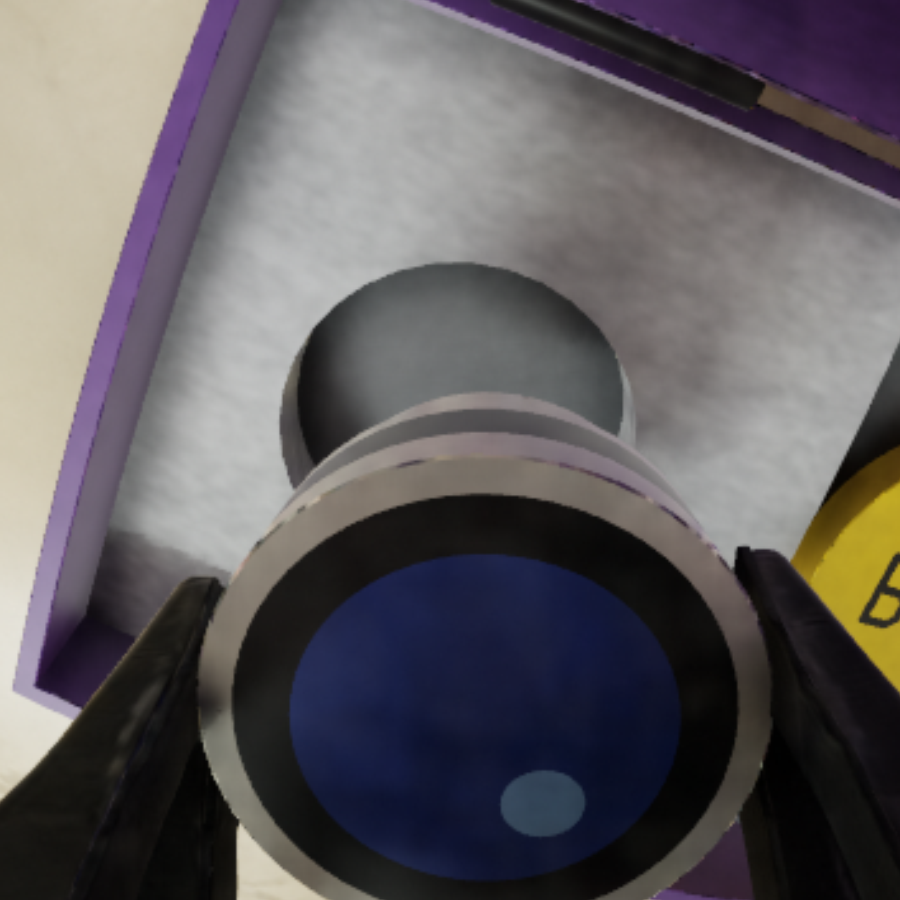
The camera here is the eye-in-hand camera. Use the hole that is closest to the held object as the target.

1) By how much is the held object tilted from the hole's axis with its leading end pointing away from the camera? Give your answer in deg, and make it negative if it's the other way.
9

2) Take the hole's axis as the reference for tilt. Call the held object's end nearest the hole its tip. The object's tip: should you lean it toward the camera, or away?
toward

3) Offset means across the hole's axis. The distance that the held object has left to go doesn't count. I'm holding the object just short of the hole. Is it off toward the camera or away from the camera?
It's off away from the camera.

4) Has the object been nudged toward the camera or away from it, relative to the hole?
Away from it

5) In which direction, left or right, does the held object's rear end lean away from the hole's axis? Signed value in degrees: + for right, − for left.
-1
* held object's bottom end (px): [487, 566]
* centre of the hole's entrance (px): [456, 438]
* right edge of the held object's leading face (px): [666, 569]
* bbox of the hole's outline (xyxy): [279, 264, 635, 592]
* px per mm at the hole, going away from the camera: 5.8
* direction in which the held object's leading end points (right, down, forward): [-0.01, 0.02, 1.00]
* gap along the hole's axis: 28.2 mm
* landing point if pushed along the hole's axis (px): [487, 484]
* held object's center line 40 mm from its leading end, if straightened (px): [488, 752]
